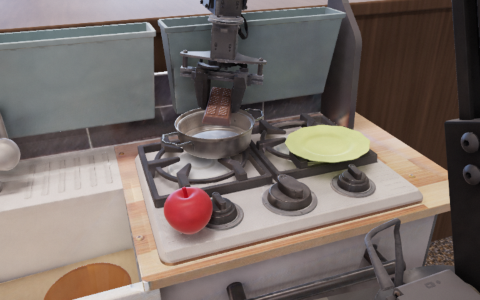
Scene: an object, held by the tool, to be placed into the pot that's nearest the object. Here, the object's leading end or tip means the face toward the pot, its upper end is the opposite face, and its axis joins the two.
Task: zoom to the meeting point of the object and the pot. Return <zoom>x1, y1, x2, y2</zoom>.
<zoom>150, 30, 300, 180</zoom>
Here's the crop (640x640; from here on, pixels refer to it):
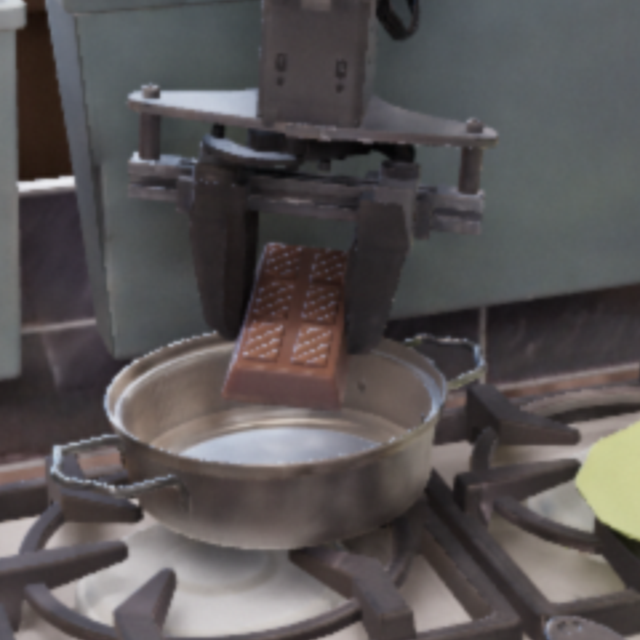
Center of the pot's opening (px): [276, 390]
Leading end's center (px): [297, 336]
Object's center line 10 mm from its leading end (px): [298, 308]
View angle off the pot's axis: 66 degrees
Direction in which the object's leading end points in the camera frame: [-0.06, 0.75, 0.65]
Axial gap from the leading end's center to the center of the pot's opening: 13 mm
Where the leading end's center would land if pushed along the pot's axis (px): [298, 376]
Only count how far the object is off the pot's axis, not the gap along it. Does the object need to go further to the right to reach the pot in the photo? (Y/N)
N
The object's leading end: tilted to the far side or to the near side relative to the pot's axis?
Far side
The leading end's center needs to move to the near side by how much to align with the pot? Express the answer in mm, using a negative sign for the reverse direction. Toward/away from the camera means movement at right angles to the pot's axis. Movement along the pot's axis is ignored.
9
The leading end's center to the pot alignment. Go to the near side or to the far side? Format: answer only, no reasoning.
Near side
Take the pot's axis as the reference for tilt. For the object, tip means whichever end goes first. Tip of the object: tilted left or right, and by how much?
Left by 3°
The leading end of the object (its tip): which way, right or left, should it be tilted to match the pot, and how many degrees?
Right, 3°
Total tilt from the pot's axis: 14 degrees
